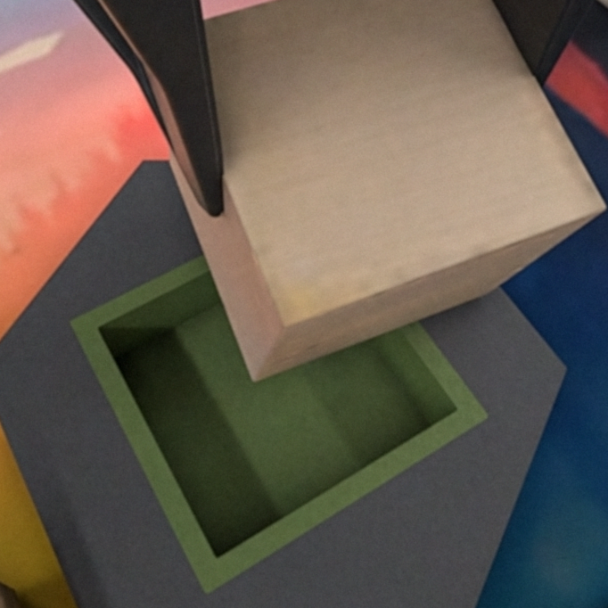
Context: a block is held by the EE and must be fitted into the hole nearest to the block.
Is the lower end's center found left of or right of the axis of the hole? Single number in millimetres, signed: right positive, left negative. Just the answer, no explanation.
8.3

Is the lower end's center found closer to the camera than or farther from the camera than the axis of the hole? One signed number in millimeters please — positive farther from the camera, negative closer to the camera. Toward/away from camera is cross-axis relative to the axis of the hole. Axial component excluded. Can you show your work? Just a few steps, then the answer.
Lower end at [326, 226], hole at [272, 367]
Gap along the axis ≈ 7.7 mm
Pushed straight in, it lands at [324, 242]
Its miss has a component of 130.9 px farther from the camera
Scale that way ≈ 3.81 px/mm
Offset = 130.9 / 3.81 = 34.4 mm
=> 34.4

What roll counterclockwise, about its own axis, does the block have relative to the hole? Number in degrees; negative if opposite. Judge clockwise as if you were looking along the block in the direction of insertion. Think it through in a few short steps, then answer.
Across its lower end, its midline runs from [282, 125] to [374, 336]
Matched to the hole, that would run from [267, 131] to [390, 329]
So it's rolled about 9° clockwise
=> -9

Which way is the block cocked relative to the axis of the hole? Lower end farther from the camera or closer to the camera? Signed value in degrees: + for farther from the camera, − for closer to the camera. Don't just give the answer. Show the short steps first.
Lower end at [326, 226]
50 mm back along its center line: [372, 136]
If it were straight, that would be at [349, 90]
The difference has a component of 38.5 px closer to the camera
At about 4.2 px/mm, that's 38.5 / 4.2 = 9.2 mm
Its rear end leans asin(9.2 / 50) = 11° that way, so its lower end points farther from the camera
=> 11

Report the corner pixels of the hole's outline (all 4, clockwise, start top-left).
[96, 327], [317, 216], [458, 409], [216, 559]

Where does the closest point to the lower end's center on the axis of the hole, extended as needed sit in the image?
[273, 354]

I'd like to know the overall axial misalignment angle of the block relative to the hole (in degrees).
12°
